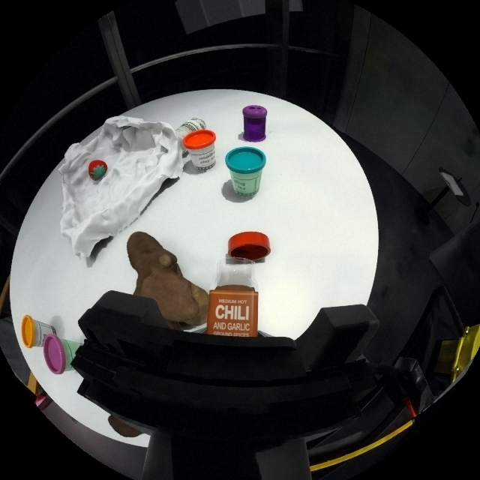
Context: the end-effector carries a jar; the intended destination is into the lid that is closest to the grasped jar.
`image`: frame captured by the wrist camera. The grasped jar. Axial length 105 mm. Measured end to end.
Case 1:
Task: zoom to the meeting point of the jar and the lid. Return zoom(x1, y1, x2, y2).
zoom(170, 220, 290, 340)
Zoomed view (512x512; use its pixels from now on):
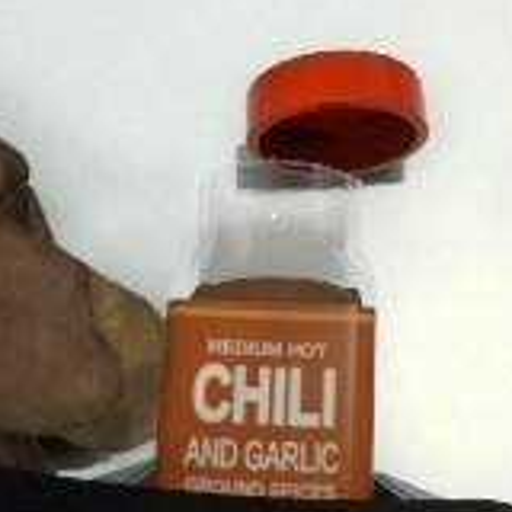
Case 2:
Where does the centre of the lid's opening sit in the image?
(337, 142)
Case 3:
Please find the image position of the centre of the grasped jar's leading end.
(281, 189)
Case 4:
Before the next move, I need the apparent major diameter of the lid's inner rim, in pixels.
161 px
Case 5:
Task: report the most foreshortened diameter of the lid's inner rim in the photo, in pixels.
63 px
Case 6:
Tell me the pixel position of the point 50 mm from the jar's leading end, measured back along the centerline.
(271, 406)
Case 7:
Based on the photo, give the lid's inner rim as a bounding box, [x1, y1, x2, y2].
[257, 107, 417, 171]
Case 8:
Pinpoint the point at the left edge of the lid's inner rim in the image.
(256, 146)
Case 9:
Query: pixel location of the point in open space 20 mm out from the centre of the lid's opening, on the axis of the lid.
(342, 222)
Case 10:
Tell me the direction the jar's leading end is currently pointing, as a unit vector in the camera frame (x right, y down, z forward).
[0.04, -0.89, 0.46]
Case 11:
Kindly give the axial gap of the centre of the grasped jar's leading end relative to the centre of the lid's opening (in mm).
11.5 mm
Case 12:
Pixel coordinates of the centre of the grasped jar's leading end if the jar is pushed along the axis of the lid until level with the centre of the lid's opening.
(280, 143)
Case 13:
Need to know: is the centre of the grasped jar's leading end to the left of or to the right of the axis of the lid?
left
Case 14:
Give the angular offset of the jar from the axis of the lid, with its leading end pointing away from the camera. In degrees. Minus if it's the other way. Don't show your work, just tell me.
0
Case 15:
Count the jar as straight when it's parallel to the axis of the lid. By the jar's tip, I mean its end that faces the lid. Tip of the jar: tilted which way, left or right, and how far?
5° to the right
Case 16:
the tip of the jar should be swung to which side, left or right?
left
